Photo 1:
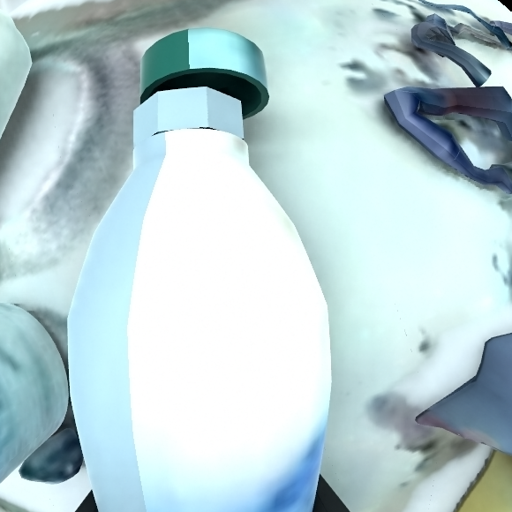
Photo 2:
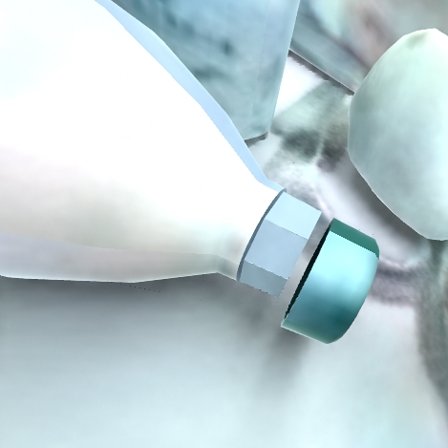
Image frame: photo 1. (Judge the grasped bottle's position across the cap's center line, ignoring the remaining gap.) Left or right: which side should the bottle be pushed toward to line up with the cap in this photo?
right
